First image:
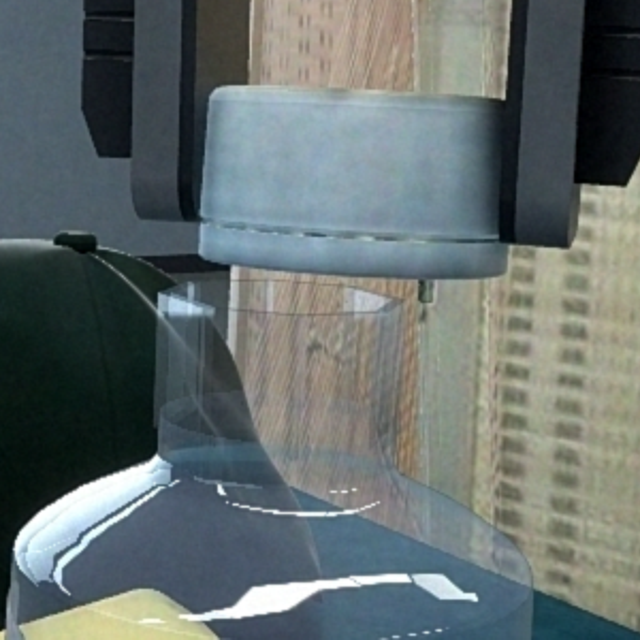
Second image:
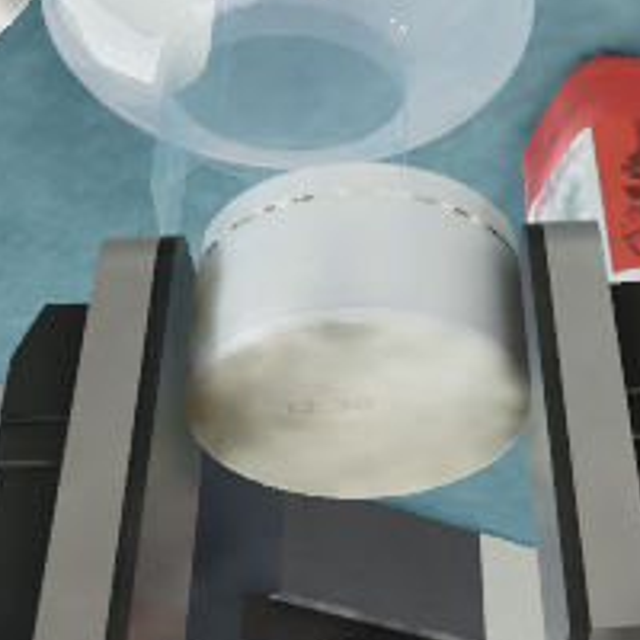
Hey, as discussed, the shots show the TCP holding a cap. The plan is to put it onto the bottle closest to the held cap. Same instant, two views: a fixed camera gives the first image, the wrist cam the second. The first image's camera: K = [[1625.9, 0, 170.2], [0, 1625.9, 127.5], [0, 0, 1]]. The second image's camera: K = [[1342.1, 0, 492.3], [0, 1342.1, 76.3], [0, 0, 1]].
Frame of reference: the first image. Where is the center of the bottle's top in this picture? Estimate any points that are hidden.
[283, 296]
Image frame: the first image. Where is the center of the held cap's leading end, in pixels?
[351, 264]
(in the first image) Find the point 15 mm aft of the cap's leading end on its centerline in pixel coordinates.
[358, 119]
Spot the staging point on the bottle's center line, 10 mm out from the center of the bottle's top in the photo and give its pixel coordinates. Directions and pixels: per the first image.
[287, 202]
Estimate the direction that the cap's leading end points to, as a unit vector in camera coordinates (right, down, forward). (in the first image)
[-0.05, 1.00, 0.00]
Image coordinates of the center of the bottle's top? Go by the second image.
[282, 214]
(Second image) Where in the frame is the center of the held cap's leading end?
[361, 262]
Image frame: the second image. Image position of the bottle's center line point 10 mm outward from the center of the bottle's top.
[278, 301]
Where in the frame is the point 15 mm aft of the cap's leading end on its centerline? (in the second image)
[359, 396]
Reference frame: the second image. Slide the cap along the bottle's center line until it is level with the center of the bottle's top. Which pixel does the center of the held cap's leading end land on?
[361, 227]
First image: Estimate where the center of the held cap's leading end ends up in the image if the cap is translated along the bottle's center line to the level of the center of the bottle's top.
[350, 305]
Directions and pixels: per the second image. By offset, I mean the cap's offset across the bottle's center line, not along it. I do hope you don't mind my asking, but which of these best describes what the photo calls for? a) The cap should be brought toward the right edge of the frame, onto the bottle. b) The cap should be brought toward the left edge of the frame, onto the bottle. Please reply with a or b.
b
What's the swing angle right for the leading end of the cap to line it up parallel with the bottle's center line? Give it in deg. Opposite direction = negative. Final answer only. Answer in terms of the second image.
0
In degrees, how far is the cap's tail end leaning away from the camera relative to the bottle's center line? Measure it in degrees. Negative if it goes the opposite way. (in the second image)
-3
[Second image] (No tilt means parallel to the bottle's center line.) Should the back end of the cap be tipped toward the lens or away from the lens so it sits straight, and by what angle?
Away from the lens, 3°
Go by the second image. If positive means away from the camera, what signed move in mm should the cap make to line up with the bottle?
-2.0 mm
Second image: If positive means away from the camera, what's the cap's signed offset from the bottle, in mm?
+2.0 mm
